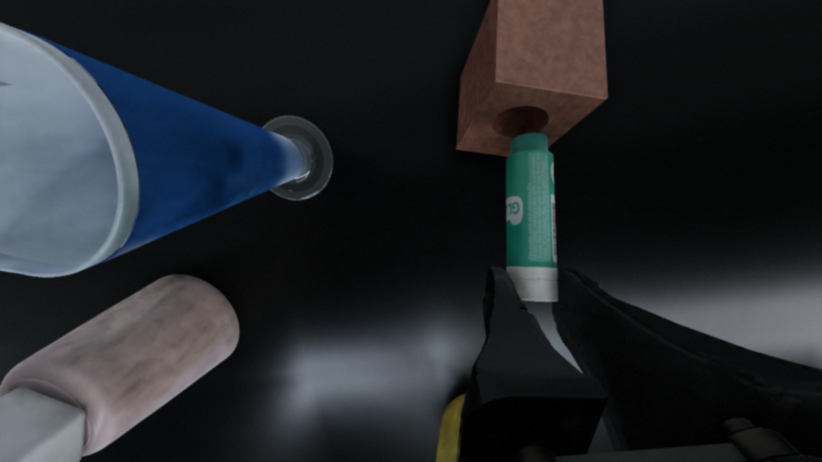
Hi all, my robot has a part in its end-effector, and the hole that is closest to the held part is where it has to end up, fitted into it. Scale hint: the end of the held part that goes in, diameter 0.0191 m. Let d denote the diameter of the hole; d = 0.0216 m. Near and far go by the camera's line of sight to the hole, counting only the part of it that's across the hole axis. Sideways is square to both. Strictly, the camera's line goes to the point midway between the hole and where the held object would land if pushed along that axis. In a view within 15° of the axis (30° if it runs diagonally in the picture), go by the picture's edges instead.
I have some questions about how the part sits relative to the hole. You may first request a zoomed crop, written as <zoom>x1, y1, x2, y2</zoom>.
<zoom>360, 30, 640, 310</zoom>
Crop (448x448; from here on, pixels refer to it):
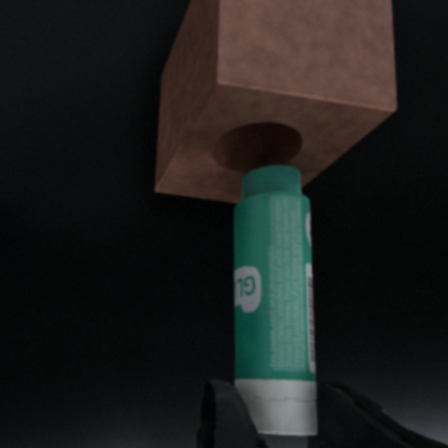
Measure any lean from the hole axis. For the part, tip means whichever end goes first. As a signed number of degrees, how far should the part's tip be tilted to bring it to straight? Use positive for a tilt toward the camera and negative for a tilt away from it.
-4°
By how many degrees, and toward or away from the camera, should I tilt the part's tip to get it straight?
4 degrees, away from the camera.
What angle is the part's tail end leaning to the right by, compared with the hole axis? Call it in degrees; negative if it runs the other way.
1
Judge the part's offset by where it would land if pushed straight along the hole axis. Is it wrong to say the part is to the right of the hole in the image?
No
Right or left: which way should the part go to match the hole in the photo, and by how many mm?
Left, 3.7 mm
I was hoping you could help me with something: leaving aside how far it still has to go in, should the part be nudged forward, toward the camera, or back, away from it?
forward
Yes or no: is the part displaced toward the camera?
No
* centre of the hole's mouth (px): (255, 149)
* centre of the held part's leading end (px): (270, 178)
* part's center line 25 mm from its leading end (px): (271, 266)
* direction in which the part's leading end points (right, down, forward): [0.04, -0.99, 0.15]
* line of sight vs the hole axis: 58°
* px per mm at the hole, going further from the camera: 2.2
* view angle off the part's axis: 65°
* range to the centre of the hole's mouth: 13.2 cm
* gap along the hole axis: 1.1 mm
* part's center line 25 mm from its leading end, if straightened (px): (269, 264)
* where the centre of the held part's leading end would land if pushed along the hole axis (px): (270, 174)
